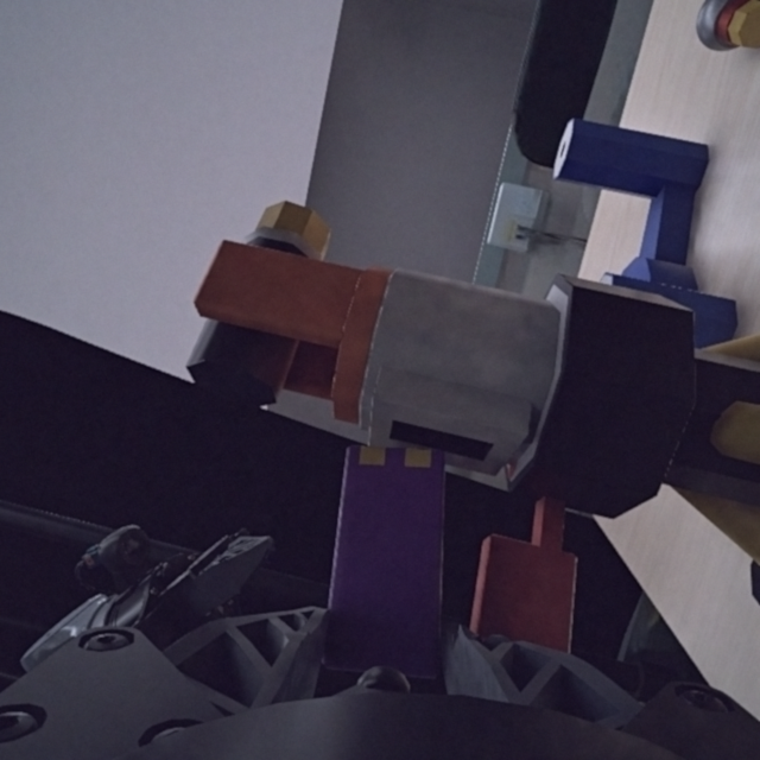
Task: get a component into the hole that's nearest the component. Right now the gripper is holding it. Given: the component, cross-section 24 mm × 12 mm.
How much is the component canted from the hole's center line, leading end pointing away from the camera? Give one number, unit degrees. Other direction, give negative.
1.1
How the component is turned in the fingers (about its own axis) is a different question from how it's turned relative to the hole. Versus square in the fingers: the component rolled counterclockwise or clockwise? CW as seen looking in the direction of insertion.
counterclockwise
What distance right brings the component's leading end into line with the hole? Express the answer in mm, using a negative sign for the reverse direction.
9.6
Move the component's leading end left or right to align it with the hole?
right
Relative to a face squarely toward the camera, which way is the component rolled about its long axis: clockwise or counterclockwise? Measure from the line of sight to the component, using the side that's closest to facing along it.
counterclockwise
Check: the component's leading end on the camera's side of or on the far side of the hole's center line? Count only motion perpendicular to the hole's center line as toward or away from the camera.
far side
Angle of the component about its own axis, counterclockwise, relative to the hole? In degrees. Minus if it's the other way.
7.8
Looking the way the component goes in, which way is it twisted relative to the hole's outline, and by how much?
Counterclockwise, 7.8°
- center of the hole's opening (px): (439, 441)
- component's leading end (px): (397, 454)
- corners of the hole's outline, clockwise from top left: (391, 419), (495, 443), (483, 461), (388, 438)
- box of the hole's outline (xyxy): [388, 419, 495, 461]
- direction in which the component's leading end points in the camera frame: [0.08, -0.88, 0.47]
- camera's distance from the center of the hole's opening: 14.3 cm
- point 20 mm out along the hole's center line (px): (423, 519)
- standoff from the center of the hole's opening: 5.2 mm
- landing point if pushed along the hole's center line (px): (401, 436)
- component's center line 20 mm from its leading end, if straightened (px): (378, 533)
